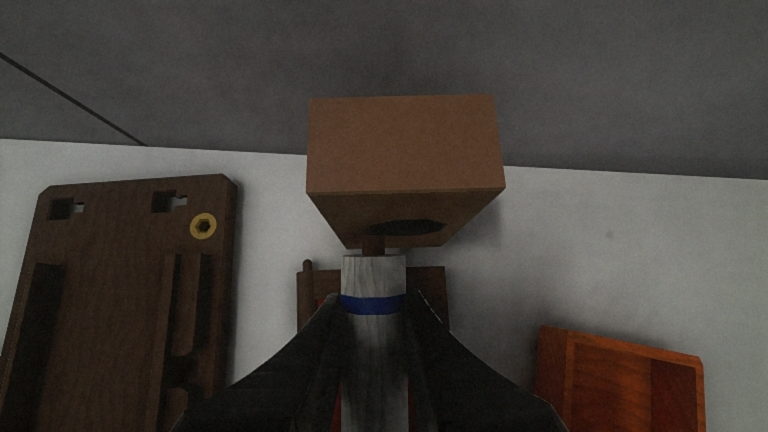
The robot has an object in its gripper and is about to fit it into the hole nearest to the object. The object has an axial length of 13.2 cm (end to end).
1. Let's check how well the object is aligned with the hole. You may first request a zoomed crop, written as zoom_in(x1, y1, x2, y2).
zoom_in(220, 92, 560, 432)
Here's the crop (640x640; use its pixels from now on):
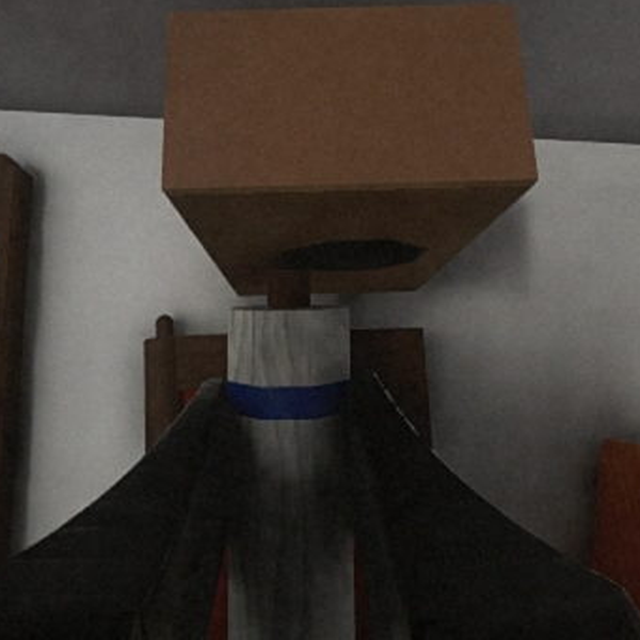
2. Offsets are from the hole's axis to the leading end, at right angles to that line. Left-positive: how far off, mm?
13 mm
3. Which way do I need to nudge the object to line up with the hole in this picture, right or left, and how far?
Right, 13 mm
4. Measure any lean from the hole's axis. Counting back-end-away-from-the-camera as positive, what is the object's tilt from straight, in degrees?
10 degrees
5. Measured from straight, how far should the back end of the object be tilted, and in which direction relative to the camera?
10°, toward the camera
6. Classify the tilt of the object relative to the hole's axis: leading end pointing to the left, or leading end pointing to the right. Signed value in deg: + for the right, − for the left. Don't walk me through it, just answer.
1
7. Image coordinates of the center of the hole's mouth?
(353, 257)
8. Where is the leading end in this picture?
(288, 268)
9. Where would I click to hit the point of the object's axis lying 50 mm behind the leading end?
(291, 517)
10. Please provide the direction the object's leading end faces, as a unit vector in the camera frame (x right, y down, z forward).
[-0.01, -1.00, 0.08]
